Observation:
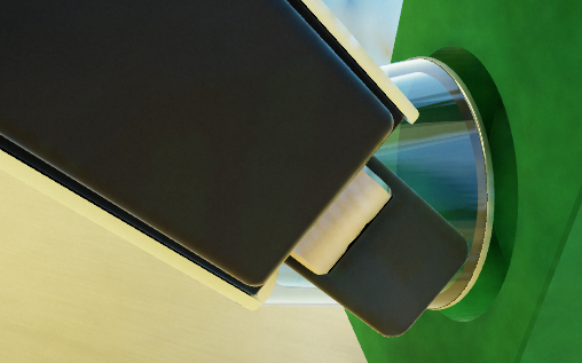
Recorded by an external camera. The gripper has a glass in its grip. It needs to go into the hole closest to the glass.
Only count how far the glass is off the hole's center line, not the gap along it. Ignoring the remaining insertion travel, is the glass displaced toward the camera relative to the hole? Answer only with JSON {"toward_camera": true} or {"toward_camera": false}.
{"toward_camera": false}
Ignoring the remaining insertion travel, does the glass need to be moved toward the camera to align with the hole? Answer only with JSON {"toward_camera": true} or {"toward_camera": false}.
{"toward_camera": true}
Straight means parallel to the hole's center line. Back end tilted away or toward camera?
toward
